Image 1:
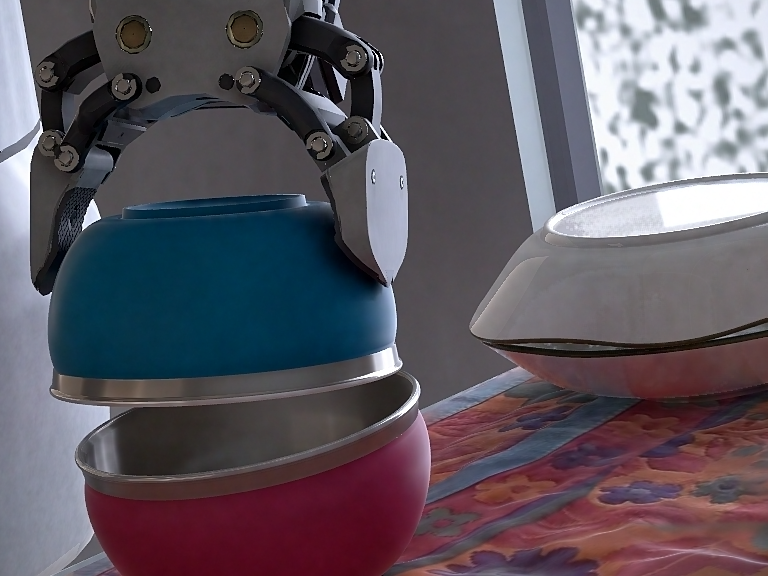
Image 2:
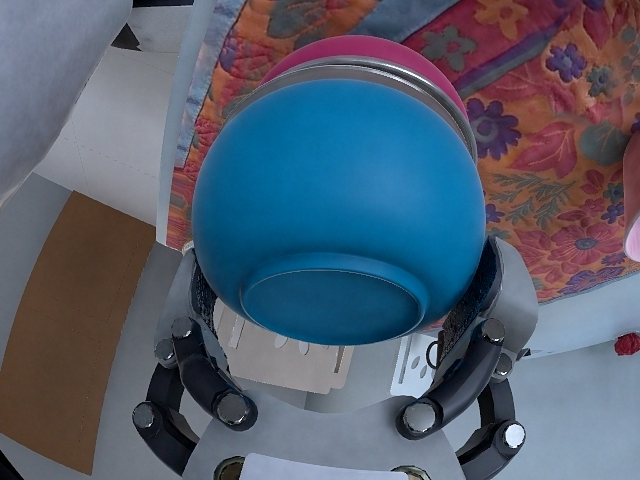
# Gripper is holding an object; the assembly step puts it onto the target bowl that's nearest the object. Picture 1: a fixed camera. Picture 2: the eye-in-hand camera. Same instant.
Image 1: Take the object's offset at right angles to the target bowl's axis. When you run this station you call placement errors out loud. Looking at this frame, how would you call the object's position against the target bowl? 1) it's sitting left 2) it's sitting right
1

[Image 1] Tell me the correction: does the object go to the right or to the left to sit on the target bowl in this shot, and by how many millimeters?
To the right, 4.2 millimeters

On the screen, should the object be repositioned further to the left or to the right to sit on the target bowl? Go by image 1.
It should be repositioned further to the right.

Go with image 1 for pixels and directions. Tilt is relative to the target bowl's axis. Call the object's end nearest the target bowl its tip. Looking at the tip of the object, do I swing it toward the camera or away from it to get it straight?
Away

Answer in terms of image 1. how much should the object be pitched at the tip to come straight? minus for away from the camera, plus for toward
-7°

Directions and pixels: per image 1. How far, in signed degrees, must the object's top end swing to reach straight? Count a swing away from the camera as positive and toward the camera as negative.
-7°

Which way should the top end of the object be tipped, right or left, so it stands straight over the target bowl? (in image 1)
It should be tipped left.

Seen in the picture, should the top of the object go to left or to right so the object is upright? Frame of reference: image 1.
left

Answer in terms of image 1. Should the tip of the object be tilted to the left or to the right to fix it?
The tip should be tilted to the right.

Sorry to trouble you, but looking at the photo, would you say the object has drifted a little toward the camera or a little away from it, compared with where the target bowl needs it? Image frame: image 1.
away

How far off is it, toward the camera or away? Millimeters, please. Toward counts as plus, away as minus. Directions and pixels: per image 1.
-2.5 mm
